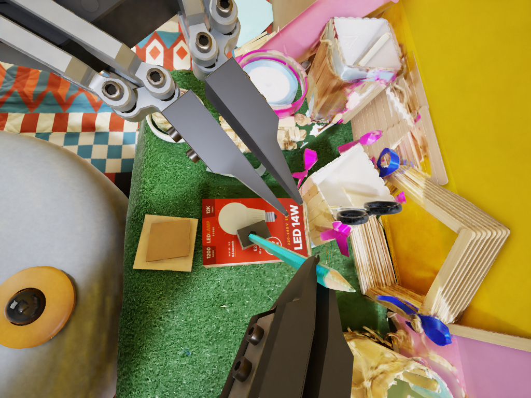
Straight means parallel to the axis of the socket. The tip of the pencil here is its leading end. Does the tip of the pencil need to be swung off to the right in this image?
Yes.
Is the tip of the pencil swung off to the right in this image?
No.
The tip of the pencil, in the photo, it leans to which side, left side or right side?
left
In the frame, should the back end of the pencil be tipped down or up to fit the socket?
up
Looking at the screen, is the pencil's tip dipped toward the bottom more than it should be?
No
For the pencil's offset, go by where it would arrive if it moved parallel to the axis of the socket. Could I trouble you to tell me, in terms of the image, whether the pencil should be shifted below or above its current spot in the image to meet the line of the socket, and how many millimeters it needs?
Above, 2 mm
